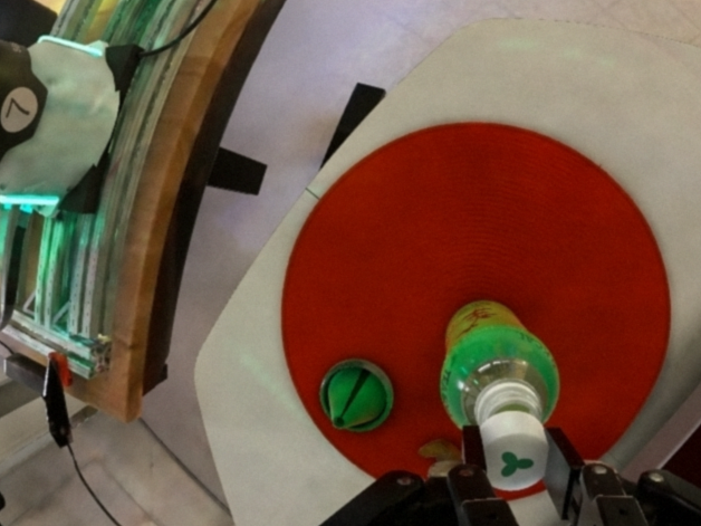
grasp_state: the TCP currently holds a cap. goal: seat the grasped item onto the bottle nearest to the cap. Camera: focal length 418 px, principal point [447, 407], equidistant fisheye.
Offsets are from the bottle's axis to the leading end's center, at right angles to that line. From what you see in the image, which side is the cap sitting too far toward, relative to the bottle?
The left
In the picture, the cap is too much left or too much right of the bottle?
Too much left
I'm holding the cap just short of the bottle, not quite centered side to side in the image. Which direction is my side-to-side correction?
Rightward.
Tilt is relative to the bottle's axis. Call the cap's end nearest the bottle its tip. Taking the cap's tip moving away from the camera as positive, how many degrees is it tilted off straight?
-11°
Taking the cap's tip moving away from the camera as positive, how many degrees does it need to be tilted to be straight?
11°
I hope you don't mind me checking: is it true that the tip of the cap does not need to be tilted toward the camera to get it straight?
Yes
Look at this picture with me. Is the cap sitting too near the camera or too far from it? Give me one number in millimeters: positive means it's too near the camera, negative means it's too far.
-1.9 mm
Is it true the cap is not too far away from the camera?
No
